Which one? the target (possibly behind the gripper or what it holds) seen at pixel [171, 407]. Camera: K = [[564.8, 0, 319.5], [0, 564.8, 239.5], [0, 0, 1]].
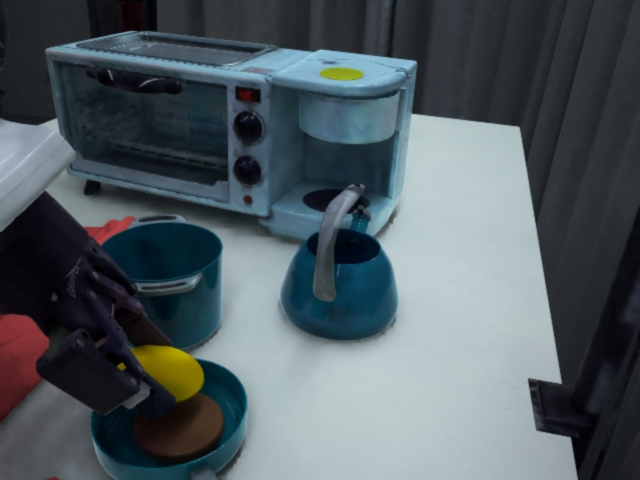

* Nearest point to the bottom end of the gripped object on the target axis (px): (169, 389)
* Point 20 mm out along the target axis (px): (169, 387)
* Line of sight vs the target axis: 46°
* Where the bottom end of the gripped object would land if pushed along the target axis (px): (161, 392)
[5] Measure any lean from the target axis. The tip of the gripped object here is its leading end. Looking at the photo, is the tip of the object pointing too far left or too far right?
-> It's pointing too far left.
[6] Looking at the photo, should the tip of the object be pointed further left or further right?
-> It should be pointed further right.
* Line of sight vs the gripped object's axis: 51°
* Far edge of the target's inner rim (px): (165, 360)
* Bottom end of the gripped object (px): (159, 374)
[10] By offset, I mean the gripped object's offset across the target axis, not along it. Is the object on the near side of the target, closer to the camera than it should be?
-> No
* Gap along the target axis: 0.0184 m
